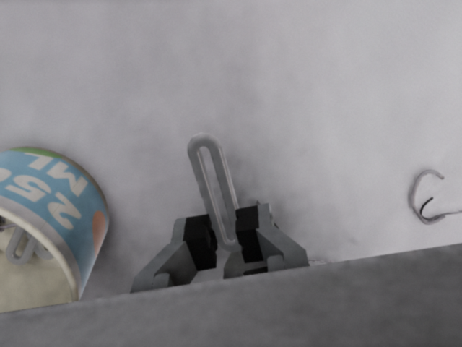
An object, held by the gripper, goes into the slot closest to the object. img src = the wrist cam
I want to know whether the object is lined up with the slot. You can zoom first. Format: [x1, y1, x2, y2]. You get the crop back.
[170, 150, 320, 300]
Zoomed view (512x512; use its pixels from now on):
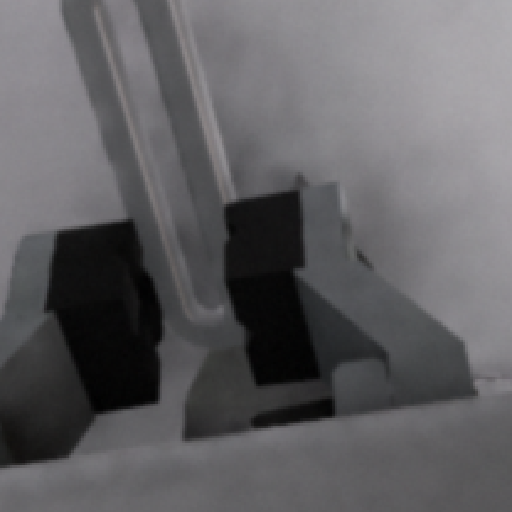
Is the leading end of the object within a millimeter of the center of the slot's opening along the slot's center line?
No
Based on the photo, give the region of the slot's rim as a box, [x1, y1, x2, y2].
[249, 390, 367, 442]
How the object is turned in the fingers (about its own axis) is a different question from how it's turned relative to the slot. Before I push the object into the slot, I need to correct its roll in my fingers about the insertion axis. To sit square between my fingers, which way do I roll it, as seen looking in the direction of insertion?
Counterclockwise
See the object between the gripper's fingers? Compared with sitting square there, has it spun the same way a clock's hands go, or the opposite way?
It has spun the same way as a clock's hands, by 10°.
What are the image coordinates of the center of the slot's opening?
(307, 416)
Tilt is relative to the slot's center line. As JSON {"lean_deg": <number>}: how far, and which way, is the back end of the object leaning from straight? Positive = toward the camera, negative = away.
{"lean_deg": 5}
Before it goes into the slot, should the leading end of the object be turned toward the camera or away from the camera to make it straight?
toward
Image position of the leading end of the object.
(221, 344)
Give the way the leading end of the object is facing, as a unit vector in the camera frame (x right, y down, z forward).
[0.22, 0.84, 0.49]
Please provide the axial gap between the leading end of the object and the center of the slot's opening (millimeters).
7.9 mm
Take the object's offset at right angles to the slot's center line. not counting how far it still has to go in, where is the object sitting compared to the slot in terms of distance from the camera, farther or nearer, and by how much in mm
farther, 10.5 mm
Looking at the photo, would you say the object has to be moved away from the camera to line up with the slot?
No
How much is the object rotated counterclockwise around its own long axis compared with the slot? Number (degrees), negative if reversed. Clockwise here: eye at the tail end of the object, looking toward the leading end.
-10
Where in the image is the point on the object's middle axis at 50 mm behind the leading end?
(127, 23)
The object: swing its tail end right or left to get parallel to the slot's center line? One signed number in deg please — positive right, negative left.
-3
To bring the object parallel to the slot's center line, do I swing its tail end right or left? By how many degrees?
Left, 3°
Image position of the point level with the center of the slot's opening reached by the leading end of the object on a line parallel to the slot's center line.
(237, 389)
